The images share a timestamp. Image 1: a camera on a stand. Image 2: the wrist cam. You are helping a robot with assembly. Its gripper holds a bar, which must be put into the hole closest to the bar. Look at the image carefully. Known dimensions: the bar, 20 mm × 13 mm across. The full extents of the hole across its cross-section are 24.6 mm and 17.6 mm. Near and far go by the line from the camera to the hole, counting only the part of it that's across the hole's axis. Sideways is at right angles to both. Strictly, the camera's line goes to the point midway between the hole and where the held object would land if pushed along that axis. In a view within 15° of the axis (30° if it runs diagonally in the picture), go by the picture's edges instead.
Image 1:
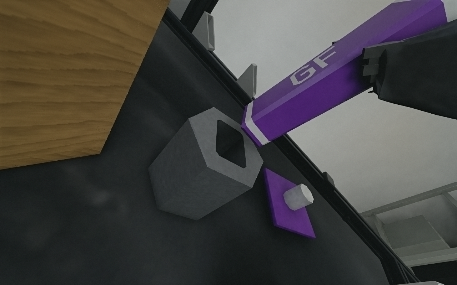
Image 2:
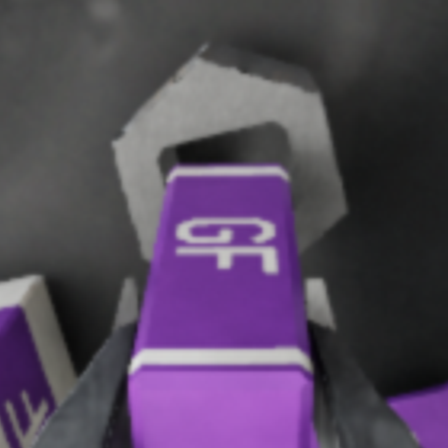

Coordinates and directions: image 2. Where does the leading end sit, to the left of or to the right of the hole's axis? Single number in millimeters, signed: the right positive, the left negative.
0.1
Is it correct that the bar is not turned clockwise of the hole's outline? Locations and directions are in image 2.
No
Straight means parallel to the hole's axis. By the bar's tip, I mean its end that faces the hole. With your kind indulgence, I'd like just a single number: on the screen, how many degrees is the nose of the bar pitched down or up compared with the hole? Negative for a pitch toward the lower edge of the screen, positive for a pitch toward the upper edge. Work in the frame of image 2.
+9°
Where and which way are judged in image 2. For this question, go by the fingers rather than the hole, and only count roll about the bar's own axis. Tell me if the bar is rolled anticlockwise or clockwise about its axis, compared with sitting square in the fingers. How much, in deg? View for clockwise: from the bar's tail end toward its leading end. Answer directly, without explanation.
clockwise, 1 degree
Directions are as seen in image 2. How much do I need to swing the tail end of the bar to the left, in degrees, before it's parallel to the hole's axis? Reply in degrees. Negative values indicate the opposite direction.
1
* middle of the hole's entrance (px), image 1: (231, 142)
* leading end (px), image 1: (250, 126)
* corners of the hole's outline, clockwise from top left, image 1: (217, 117), (242, 134), (246, 170), (215, 153)
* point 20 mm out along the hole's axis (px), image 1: (262, 115)
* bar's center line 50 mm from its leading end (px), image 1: (383, 43)
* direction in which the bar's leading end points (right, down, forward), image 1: [-0.75, 0.46, 0.47]
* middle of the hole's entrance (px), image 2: (230, 179)
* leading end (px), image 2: (229, 196)
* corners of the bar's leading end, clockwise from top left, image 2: (169, 161), (287, 160), (286, 230), (172, 231)
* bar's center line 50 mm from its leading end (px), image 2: (223, 357)
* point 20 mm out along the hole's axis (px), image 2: (227, 206)
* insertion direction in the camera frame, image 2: [0.03, -0.20, 0.98]
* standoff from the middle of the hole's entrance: 12.5 mm
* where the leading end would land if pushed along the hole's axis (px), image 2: (230, 180)
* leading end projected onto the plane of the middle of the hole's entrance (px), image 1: (231, 142)
